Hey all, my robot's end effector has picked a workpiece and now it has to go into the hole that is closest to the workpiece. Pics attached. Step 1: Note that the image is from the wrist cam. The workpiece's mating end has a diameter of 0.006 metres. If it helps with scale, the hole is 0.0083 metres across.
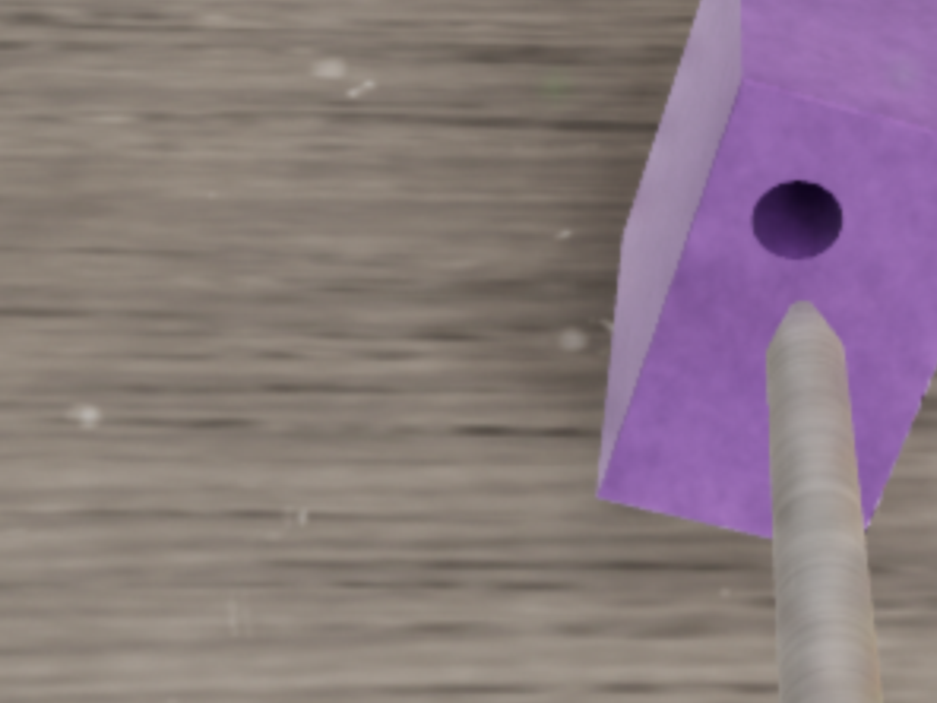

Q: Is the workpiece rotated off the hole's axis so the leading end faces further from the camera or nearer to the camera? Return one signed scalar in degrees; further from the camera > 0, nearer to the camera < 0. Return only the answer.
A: 0
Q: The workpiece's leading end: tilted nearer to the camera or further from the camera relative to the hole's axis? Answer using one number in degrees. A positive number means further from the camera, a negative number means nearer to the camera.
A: 0
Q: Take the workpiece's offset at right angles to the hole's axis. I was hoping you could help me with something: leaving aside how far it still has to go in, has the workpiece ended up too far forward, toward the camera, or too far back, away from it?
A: forward
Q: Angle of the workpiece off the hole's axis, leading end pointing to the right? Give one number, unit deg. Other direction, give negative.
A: 0
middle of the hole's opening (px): (797, 220)
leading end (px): (801, 310)
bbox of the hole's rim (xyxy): [751, 180, 842, 259]
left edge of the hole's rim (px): (751, 224)
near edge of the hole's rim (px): (794, 180)
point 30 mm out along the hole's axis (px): (813, 435)
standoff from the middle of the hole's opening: 0.0188 m
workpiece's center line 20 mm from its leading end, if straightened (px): (814, 479)
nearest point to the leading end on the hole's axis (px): (806, 345)
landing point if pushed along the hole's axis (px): (793, 188)
